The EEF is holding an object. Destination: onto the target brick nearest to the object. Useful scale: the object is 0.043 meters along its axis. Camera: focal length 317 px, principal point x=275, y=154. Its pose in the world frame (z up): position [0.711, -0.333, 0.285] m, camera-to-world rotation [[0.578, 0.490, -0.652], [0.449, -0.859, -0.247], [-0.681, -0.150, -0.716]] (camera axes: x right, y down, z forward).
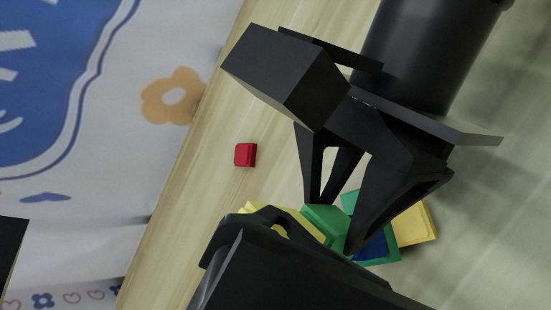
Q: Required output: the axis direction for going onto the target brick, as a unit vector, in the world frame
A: [0.00, 0.00, -1.00]
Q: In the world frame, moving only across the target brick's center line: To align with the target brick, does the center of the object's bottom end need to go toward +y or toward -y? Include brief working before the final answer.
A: Move toward the bottom of the picture ≈ -3.4 mm, along [0.69, -0.73, 0.00]
Move away from the viewer ≈ -0.7 mm, along [-0.73, -0.69, 0.00]
y: -3.4 × -0.73 + -0.7 × -0.69 = 3.0 mm
Answer: +y
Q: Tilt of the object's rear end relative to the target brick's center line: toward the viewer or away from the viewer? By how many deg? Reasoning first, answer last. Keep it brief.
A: If it were straight, the object would be seen about 39° from end-on
It's seen about 46° from end-on
Its rear end leans 46 - 39 = 7° away from the viewer, so its leading end points toward the viewer
Answer: 7° away
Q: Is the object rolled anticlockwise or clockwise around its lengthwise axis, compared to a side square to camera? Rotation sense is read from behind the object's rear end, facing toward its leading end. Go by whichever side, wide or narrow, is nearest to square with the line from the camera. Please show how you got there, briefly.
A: Across its leading end, its midline runs from x=288, y=266 to x=310, y=222
Square to the camera, that would run from x=297, y=272 to x=301, y=218
So it's rolled about 31° clockwise
Answer: Clockwise
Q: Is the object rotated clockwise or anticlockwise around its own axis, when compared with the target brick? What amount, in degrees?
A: 6° anticlockwise
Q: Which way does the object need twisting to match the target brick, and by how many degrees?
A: Clockwise, 6°
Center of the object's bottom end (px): x=299, y=244
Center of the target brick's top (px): x=303, y=238
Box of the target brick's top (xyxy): [281, 208, 329, 271]
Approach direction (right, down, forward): [0.68, 0.15, 0.72]
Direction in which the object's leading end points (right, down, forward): [0.76, 0.24, 0.60]
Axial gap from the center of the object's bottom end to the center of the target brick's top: 3.5 mm
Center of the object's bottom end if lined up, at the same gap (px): x=300, y=239
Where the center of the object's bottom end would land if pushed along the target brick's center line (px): x=303, y=244
